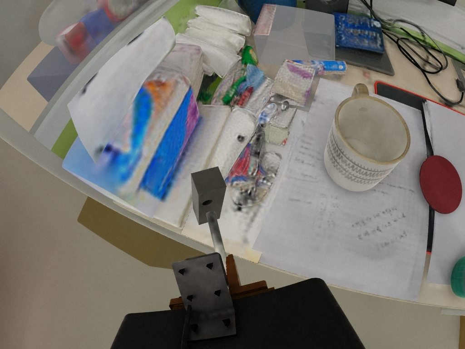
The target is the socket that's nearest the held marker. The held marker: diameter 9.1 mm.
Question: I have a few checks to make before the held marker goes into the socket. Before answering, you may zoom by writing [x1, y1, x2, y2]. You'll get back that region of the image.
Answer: [170, 160, 270, 260]
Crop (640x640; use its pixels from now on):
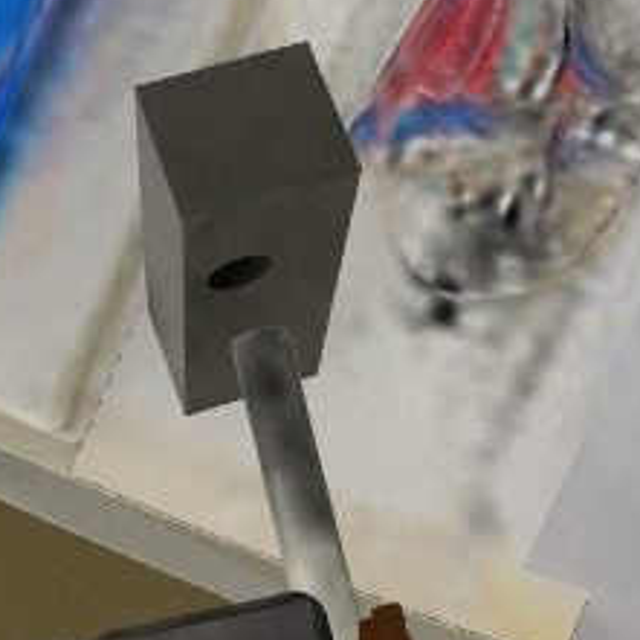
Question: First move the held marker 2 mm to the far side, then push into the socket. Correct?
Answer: Not yet. That move goes the wrong way. Swing the held marker's rear end 7 deg right and 7 deg to the near side, pivoting on its leading end. Shift the held marker 2 mm to the near side. Then guide it straight in.
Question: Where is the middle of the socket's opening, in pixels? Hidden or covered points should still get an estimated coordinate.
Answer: (239, 272)
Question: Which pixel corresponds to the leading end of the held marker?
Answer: (259, 334)
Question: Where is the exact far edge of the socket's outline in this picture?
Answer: (243, 285)
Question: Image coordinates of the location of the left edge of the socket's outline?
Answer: (206, 285)
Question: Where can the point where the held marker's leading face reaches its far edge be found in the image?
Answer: (261, 340)
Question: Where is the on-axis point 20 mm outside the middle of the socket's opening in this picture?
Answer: (283, 390)
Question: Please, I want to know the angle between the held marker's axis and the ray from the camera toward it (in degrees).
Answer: 77 deg
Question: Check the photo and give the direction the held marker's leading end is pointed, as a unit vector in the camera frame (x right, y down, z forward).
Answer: [-0.25, -0.90, 0.35]
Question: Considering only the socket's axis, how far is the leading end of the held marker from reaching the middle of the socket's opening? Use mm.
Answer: 10 mm
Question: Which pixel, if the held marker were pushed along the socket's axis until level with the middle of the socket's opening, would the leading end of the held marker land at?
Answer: (238, 279)
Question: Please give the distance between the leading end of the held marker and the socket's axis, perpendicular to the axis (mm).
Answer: 2 mm
